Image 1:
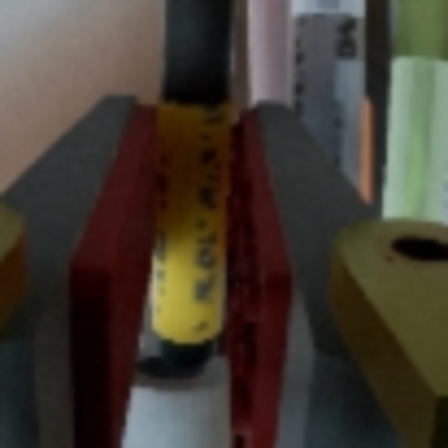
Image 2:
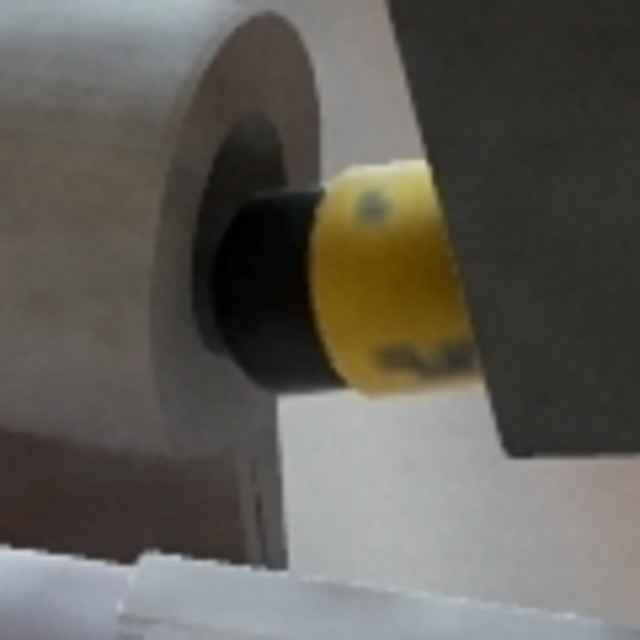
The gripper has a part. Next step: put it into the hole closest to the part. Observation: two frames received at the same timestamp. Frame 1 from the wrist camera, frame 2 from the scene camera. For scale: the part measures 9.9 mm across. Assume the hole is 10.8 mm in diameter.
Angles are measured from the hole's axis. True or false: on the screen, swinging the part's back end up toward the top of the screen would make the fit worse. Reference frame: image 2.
True
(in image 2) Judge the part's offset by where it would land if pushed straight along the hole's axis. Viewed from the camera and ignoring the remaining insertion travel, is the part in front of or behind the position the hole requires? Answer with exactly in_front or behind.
in_front
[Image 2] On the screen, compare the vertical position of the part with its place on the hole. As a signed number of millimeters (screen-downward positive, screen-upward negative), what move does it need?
-3 mm
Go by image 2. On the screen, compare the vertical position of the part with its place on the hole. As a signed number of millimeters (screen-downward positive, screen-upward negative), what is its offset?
+3 mm
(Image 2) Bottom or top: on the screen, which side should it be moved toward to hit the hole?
top
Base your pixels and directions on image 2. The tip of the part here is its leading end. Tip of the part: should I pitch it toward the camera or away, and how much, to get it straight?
Toward, 8°
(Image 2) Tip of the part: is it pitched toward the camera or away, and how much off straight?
Away, 8°
